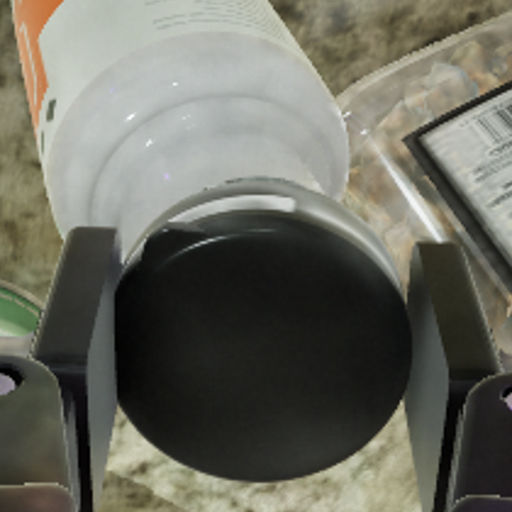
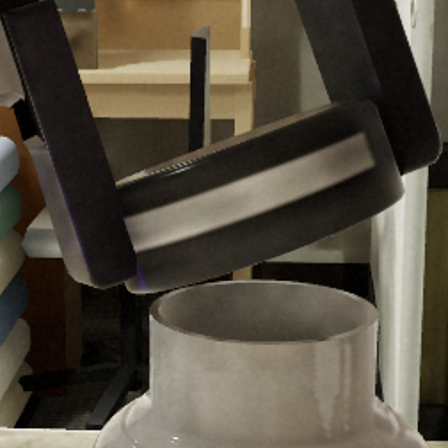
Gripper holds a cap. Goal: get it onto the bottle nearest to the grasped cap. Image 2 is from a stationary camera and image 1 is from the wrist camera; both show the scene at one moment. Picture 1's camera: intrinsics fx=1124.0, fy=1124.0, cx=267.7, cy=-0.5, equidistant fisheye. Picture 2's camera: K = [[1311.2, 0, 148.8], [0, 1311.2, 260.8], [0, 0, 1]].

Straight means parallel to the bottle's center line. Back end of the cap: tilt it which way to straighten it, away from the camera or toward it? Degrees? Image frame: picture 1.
Away from the camera, 18°

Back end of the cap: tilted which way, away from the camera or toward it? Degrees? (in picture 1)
Toward the camera, 18°

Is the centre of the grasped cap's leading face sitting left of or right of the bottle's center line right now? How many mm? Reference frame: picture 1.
0 mm

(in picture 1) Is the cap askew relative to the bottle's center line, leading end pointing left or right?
Right
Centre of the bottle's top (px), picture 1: [241, 267]
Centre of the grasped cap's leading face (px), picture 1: [259, 313]
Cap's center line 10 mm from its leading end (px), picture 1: [257, 348]
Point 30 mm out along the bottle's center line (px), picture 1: [304, 409]
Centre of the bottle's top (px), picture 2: [263, 309]
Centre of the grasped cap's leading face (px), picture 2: [265, 242]
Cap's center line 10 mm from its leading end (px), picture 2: [241, 173]
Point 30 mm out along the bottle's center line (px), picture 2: [267, 94]
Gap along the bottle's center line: 10 mm
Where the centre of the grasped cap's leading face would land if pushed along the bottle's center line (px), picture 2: [264, 310]
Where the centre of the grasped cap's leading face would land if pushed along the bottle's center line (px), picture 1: [241, 270]
